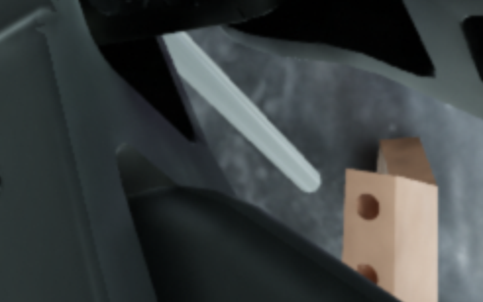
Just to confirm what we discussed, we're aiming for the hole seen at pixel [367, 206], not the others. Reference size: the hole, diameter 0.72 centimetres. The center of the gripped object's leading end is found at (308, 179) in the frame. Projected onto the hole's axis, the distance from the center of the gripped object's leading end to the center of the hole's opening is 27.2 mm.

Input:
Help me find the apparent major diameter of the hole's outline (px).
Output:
28 px

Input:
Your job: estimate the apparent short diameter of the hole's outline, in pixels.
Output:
23 px

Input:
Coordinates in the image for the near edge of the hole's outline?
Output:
(379, 209)

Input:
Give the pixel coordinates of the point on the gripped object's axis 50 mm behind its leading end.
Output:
(248, 119)

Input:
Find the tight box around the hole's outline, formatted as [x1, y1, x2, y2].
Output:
[355, 193, 379, 220]

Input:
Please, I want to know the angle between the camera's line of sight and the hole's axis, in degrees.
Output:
22°

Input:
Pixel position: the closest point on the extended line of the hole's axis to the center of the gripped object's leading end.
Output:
(328, 199)

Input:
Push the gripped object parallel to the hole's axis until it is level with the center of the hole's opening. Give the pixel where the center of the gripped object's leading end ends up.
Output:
(348, 188)

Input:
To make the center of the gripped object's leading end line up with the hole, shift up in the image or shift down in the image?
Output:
down

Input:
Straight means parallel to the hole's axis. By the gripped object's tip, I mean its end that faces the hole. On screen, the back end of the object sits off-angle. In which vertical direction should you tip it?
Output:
Down

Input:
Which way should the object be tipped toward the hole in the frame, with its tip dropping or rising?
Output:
rising

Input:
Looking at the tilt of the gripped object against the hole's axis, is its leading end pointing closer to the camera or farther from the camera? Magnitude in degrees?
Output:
farther, 8°

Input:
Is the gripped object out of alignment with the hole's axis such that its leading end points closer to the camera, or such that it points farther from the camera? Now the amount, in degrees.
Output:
farther, 8°

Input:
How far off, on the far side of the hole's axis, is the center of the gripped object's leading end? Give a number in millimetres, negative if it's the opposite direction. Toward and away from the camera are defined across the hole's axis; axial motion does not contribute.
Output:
6.0

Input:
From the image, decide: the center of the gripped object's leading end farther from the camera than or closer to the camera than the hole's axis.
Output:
farther
